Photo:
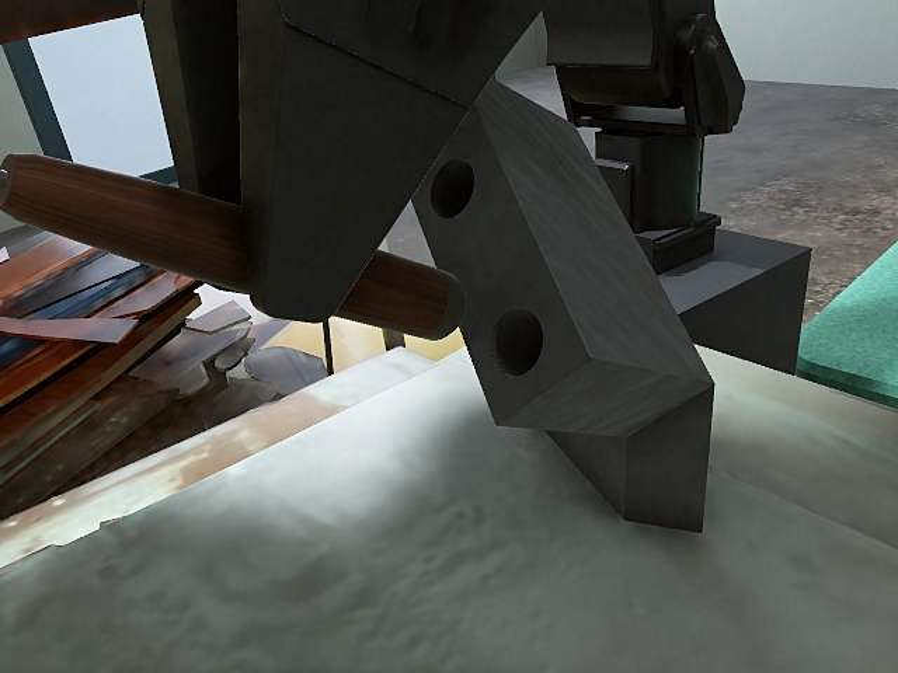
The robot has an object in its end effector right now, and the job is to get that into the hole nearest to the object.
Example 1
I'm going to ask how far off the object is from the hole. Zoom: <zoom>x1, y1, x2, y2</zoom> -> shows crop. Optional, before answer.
<zoom>350, 200, 600, 450</zoom>
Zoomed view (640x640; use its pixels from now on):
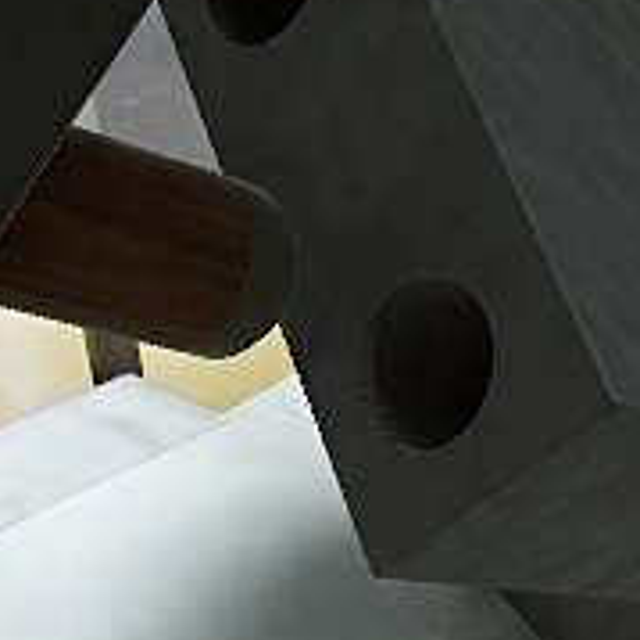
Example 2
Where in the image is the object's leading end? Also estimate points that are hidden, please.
[246, 276]
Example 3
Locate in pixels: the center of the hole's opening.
[423, 363]
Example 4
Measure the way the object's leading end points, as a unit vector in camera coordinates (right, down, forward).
[0.67, 0.17, 0.72]
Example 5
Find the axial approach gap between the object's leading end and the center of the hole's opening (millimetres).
17 mm
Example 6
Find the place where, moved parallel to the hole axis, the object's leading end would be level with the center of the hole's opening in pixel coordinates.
[406, 314]
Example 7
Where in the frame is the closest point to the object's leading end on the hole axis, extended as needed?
[262, 330]
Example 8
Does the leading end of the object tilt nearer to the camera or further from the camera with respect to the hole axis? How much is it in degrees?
further, 2 deg
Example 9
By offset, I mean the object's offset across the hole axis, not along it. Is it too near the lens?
No
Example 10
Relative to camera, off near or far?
Far
